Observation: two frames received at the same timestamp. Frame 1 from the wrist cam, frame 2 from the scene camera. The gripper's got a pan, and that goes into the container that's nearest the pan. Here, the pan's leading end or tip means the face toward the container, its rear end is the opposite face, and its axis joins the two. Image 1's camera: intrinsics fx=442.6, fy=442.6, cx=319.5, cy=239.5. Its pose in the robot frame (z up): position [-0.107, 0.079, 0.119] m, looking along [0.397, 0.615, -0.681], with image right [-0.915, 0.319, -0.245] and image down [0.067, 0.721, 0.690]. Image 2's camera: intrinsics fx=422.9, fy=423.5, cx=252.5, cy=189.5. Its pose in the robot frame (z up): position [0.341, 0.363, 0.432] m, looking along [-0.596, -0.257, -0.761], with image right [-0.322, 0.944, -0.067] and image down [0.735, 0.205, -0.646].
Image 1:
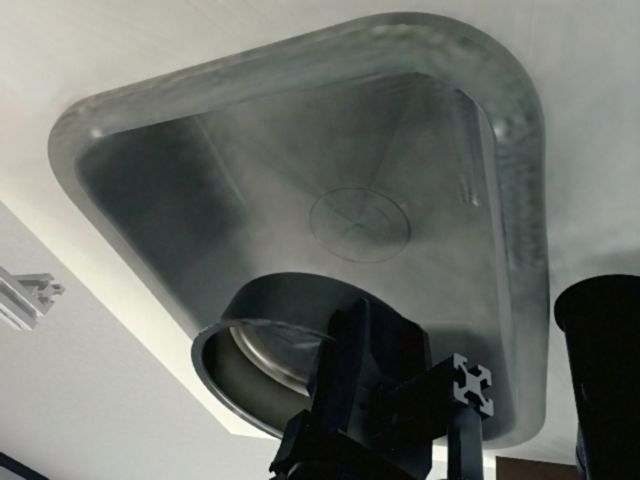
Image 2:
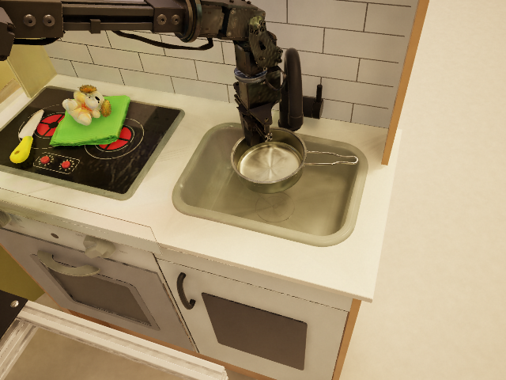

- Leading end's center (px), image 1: [325, 340]
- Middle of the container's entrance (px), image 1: [327, 325]
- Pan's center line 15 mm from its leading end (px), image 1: [315, 369]
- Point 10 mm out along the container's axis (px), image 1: [322, 343]
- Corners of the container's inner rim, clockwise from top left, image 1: [38, 144], [499, 38], [528, 451], [269, 422]
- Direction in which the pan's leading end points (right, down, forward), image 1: [0.31, -0.66, 0.69]
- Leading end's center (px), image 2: [270, 168]
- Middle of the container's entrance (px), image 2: [271, 174]
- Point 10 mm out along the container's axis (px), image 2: [270, 169]
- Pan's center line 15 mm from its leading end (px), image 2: [269, 161]
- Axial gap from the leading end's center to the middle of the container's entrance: 8.8 mm
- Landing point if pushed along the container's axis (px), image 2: [270, 173]
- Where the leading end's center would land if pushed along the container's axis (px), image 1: [330, 324]

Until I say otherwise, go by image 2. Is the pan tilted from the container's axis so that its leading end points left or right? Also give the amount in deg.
4 deg right

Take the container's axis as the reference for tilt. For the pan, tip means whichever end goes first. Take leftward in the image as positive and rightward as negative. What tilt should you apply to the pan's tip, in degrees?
4°

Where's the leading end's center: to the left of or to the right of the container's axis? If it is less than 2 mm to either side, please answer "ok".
ok

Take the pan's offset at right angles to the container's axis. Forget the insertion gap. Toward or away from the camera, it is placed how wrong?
Too far away from the camera

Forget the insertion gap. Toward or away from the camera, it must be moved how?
Toward the camera

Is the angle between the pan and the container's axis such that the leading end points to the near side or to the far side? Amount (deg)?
2 deg to the far side

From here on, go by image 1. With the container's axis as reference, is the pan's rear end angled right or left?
Left

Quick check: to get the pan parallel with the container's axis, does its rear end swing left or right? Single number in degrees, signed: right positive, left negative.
4

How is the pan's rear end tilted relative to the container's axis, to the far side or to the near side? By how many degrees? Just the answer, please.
1 deg to the near side

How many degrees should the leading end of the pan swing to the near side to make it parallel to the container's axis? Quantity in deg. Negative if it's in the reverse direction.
1

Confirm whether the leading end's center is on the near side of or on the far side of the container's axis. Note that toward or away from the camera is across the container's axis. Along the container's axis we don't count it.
Near side

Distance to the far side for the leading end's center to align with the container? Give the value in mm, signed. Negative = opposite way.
1.9
